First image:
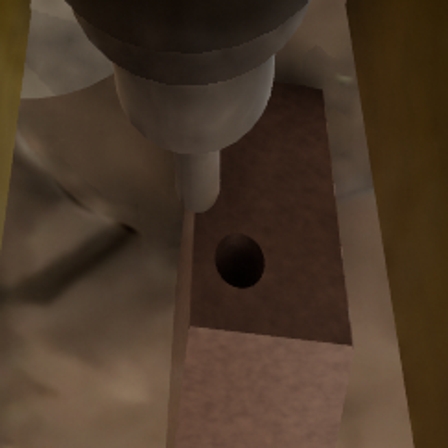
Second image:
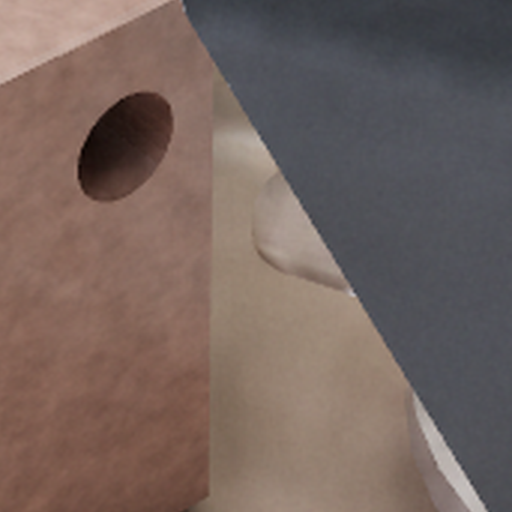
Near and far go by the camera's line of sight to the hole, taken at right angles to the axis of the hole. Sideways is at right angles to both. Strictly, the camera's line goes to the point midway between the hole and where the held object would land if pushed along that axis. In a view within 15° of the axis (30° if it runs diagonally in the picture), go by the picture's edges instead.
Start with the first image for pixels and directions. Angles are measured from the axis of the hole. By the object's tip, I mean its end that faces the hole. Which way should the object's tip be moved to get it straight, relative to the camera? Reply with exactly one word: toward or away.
toward

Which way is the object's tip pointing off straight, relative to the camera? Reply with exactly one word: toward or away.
away

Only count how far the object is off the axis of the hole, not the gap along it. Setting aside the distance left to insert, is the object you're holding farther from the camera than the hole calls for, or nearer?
Farther

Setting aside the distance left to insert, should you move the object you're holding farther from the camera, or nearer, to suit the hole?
Nearer

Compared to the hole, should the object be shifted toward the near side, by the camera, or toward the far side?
Toward the near side, 3.9 mm.

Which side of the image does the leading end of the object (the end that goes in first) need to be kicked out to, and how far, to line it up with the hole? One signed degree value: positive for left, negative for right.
3.8°

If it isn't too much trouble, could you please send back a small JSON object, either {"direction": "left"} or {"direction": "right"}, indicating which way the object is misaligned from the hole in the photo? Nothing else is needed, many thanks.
{"direction": "left"}

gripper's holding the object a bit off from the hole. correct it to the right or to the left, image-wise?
to the right
